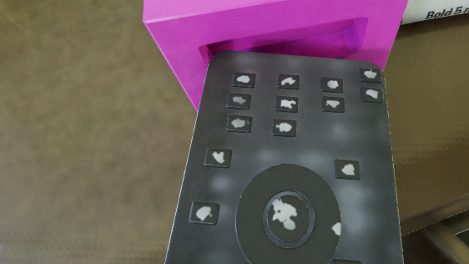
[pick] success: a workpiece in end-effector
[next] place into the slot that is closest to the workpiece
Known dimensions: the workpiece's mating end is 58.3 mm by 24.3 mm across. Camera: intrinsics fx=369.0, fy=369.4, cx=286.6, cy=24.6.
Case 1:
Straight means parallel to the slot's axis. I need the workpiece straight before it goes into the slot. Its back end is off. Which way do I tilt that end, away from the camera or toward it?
Away from the camera.

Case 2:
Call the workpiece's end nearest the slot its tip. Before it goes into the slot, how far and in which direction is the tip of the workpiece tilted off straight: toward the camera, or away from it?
2° away from the camera

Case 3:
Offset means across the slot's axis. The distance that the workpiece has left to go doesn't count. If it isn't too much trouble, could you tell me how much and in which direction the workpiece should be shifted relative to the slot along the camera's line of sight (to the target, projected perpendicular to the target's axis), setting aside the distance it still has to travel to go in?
3.2 mm toward the camera

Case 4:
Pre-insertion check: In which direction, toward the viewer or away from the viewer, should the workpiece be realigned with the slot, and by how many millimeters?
Toward the viewer, 3.2 mm

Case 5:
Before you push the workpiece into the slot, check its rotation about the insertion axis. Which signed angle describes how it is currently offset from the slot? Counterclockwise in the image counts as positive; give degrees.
-5°

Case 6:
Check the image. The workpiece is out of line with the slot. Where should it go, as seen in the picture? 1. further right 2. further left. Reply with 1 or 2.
2

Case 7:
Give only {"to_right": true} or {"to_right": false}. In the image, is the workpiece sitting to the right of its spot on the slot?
{"to_right": true}

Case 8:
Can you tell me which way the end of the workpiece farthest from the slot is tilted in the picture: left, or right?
Left

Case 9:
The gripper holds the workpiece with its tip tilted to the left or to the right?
The tip is tilted to the right.
